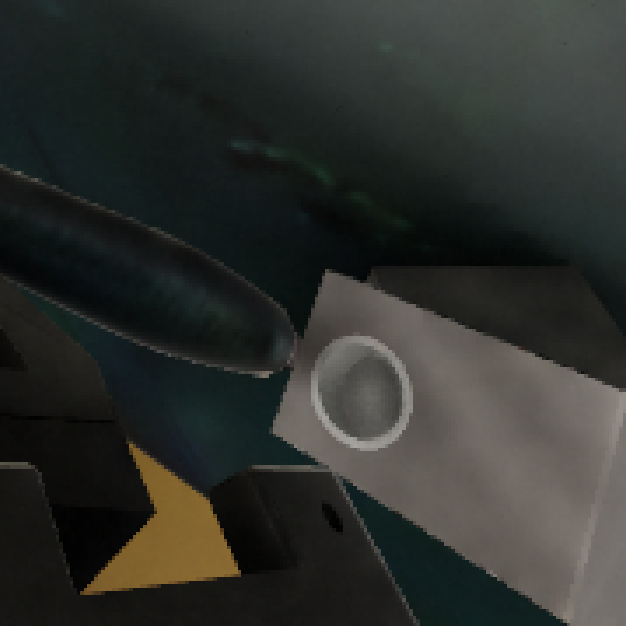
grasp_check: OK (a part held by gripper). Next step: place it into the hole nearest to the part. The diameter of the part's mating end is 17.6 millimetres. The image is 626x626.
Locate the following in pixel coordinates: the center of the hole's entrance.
x=359, y=390
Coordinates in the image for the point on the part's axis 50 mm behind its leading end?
x=152, y=287
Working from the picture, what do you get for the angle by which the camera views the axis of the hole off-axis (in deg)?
30 degrees
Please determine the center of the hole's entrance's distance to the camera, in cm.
24.2 cm
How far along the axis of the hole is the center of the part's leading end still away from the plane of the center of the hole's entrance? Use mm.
10.6 mm
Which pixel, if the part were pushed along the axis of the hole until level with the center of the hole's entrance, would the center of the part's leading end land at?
x=311, y=358
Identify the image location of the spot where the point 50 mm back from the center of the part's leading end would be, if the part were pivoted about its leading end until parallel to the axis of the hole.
x=154, y=290
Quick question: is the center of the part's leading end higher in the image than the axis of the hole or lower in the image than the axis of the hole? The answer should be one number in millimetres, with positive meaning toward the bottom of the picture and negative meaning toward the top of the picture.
-2.4
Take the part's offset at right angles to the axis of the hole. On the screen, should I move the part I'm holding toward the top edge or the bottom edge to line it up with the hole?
bottom
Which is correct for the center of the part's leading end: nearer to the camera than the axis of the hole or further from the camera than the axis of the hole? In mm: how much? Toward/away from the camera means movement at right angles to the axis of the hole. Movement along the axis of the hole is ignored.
further, 13.5 mm
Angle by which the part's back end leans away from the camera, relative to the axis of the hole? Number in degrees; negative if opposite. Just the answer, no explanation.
1
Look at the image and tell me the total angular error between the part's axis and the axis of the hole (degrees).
1 degree
